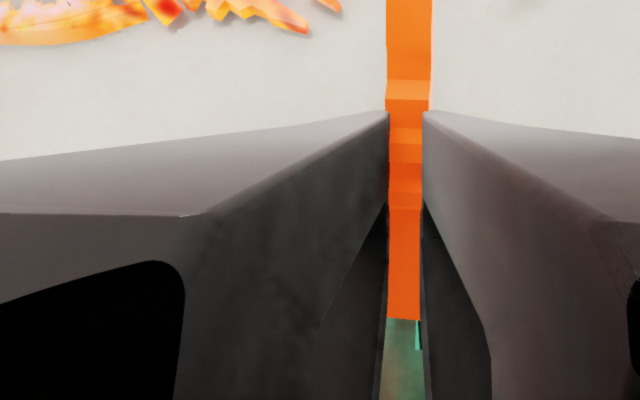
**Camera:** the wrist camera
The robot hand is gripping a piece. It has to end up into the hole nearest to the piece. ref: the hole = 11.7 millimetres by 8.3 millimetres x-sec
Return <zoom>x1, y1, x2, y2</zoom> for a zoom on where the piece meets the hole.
<zoom>180, 60, 520, 400</zoom>
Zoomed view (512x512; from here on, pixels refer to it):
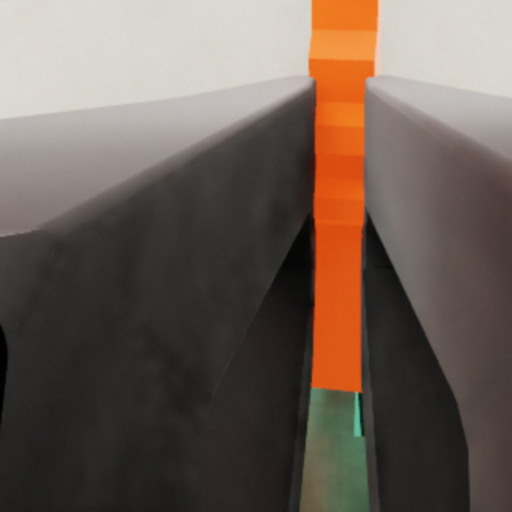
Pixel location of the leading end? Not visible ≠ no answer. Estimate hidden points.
[339, 384]
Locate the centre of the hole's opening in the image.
[398, 398]
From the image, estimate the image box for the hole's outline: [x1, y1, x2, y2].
[354, 364, 446, 436]
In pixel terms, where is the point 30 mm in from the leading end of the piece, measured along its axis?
[343, 89]
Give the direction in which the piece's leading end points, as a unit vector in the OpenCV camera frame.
[0.04, 0.90, 0.43]
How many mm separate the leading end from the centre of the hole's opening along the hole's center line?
1.9 mm
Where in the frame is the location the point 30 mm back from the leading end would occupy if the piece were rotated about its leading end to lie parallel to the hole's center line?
[316, 88]
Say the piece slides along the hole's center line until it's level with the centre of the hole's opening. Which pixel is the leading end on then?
[340, 401]
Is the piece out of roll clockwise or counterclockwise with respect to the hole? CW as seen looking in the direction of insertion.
clockwise
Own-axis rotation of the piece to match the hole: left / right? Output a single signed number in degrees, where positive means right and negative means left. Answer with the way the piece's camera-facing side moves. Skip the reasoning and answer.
+6
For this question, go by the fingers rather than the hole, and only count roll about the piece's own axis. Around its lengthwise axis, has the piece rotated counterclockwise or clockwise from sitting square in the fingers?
clockwise
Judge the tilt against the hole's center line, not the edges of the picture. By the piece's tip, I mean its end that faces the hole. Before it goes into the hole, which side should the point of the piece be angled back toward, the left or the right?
It should be angled back toward the right.
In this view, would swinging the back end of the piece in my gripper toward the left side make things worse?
No
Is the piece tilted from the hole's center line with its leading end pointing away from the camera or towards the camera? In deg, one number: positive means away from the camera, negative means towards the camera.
+1
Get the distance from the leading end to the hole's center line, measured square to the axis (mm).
5.6 mm
